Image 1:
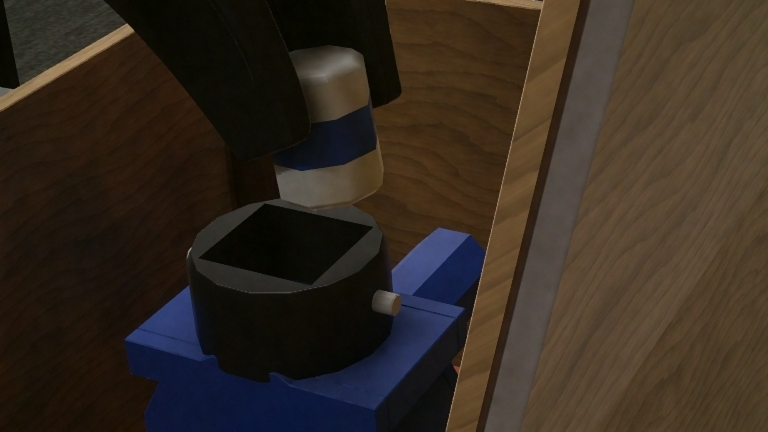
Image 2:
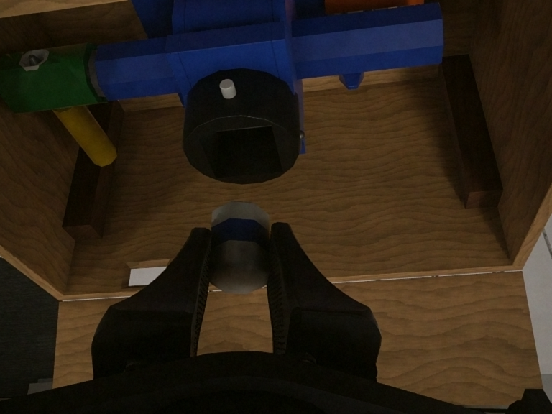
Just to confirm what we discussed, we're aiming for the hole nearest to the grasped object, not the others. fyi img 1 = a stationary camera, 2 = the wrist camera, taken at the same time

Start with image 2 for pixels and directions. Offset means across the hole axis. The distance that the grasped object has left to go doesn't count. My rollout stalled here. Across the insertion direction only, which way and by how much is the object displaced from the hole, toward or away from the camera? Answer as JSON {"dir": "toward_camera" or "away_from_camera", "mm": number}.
{"dir": "away_from_camera", "mm": 17}
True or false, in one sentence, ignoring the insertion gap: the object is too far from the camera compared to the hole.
True, it is too far from the camera.
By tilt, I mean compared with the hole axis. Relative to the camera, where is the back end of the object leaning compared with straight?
Toward the camera
